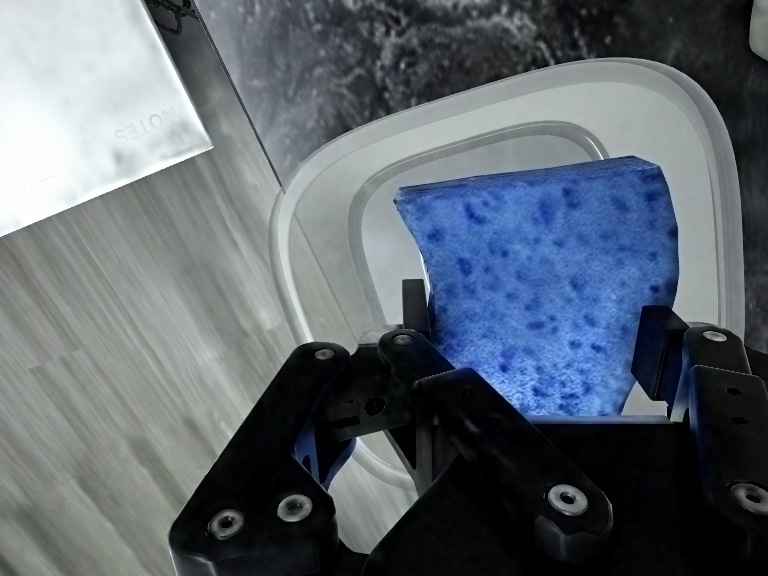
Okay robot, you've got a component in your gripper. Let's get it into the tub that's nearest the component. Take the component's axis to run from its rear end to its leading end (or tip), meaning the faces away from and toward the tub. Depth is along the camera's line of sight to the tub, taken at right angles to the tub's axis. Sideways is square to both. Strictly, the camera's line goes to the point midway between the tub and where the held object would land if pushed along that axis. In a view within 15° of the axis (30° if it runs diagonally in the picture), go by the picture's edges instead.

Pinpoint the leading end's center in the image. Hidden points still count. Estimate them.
(516, 339)

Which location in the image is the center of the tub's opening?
(507, 314)

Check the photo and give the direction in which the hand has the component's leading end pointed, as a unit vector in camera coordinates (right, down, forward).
[0.06, -0.40, 0.91]

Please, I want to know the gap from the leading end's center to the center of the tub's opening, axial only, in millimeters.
34.8

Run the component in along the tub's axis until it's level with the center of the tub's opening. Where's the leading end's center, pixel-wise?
(500, 297)

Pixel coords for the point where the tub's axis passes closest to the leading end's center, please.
(523, 358)

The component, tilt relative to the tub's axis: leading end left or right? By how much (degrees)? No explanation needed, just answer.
1° right

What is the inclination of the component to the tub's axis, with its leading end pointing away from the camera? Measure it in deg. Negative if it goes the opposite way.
-1

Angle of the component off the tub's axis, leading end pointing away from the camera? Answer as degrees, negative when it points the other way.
-1

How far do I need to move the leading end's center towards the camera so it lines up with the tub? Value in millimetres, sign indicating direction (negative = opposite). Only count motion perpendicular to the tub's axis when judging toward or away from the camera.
-8.1

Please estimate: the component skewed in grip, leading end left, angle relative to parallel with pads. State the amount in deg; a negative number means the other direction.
-2

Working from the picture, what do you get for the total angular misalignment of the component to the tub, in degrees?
1
